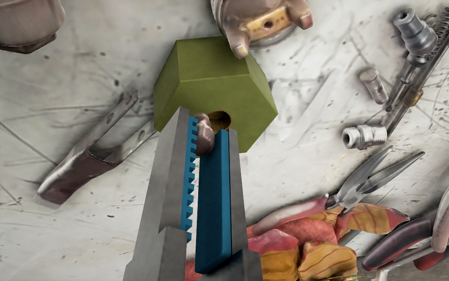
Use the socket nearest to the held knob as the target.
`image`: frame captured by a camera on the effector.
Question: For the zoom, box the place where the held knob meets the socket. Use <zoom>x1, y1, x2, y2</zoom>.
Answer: <zoom>80, 0, 250, 170</zoom>
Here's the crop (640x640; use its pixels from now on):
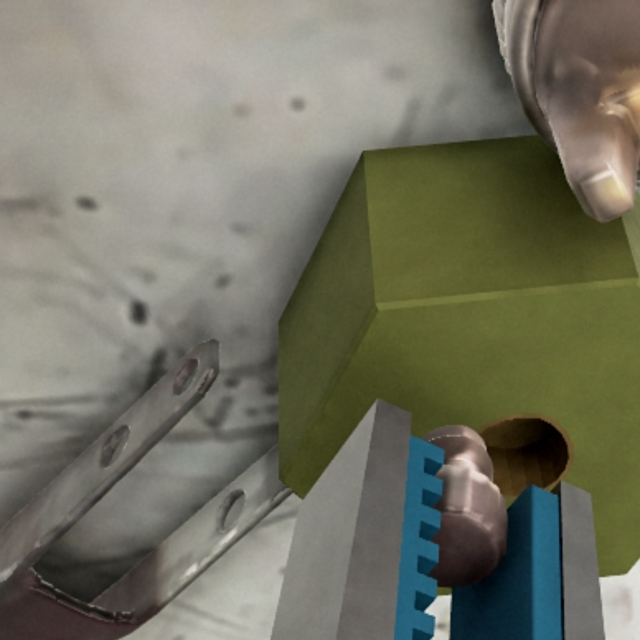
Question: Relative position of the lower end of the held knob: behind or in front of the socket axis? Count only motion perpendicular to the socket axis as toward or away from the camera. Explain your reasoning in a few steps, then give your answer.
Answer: Leading end at (452, 449), socket at (516, 457)
Gap along the axis ≈ 14.7 mm
Pushed straight in, it lands at (440, 355)
Its miss has a component of 111.9 px toward the viewer
Scale that way ≈ 6.5 px/mm
Offset = 111.9 / 6.5 = 17.2 mm
So: In front
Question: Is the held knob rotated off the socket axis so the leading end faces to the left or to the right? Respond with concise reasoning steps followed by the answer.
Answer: Leading end at (452, 449)
10 mm back along its center line: (449, 522)
If it were straight, that would be at (461, 521)
The difference has a component of 12.4 px to the left
At about 10.34 px/mm, that's 12.4 / 10.34 = 1.2 mm
Its tail end leans asin(1.2 / 10) = 7° that way, so its leading end points to the right
So: Right
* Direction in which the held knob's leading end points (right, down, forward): [-0.01, -0.74, 0.67]
